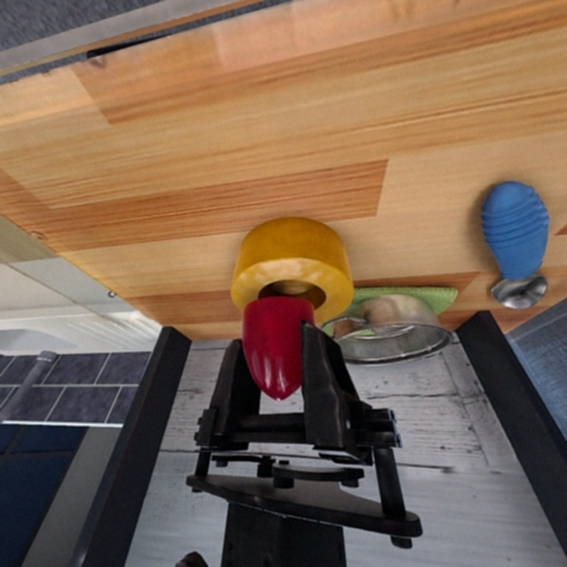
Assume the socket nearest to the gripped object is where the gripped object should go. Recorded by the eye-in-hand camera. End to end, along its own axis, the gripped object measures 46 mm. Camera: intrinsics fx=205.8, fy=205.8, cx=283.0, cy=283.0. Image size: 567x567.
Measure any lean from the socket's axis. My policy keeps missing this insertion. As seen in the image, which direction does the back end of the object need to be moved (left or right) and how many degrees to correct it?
Left, 5 degrees

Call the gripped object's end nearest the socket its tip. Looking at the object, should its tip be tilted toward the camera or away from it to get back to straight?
away

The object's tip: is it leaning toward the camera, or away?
toward

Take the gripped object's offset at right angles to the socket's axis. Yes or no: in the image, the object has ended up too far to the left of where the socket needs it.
Yes

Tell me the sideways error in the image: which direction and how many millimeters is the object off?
Left, 8.1 mm

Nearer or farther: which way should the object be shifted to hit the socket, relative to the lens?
Farther

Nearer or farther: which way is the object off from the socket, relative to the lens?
Nearer

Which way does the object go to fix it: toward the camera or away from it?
Away from the camera, 3.3 mm.
